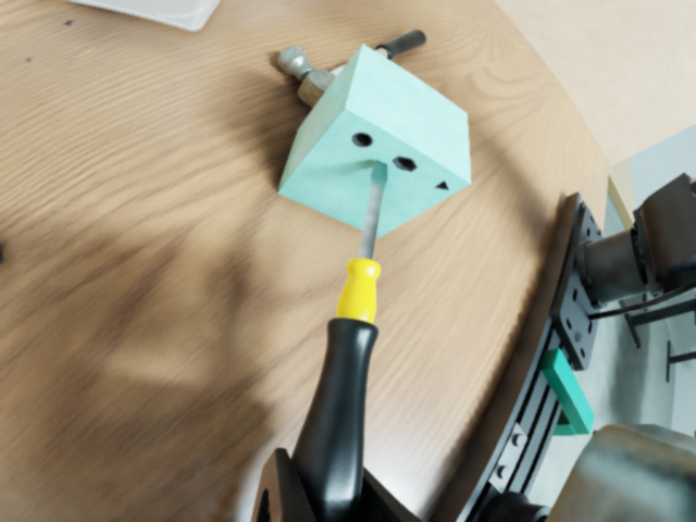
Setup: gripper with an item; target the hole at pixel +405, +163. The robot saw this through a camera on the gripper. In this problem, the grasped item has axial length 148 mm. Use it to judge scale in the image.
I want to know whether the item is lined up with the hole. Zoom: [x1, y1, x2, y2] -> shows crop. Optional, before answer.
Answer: [340, 120, 450, 230]
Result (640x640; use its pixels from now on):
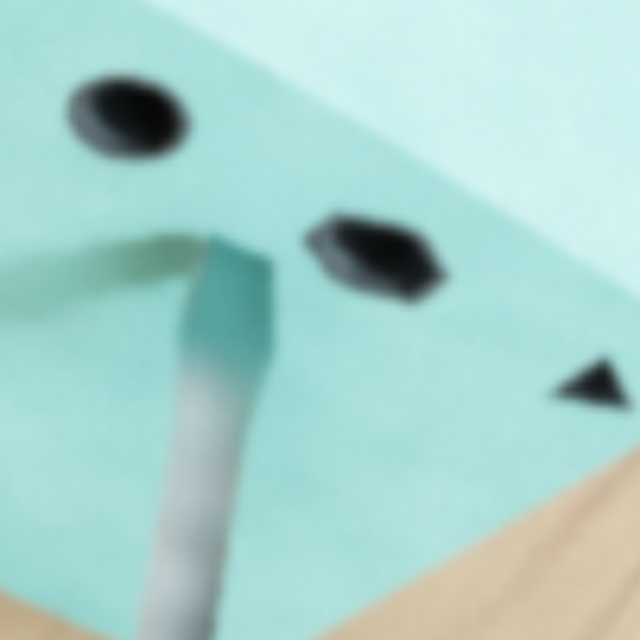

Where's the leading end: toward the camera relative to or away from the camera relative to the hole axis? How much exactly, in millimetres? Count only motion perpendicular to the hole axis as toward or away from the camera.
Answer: 0.4 mm toward

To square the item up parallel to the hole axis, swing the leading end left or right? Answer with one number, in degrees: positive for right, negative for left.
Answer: -1

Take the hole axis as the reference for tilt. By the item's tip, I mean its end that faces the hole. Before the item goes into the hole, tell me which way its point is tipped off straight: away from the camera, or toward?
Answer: Toward

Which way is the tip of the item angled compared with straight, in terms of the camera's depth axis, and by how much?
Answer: Toward the camera, 4°

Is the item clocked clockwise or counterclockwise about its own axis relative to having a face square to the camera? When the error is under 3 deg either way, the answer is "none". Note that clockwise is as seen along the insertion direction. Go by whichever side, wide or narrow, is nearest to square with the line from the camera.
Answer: clockwise
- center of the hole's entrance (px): [377, 258]
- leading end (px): [240, 249]
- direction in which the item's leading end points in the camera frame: [0.18, -0.92, 0.35]
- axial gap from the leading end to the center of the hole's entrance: 1.2 mm
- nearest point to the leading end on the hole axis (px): [376, 270]
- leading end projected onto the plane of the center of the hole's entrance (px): [242, 237]
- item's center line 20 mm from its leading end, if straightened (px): [207, 473]
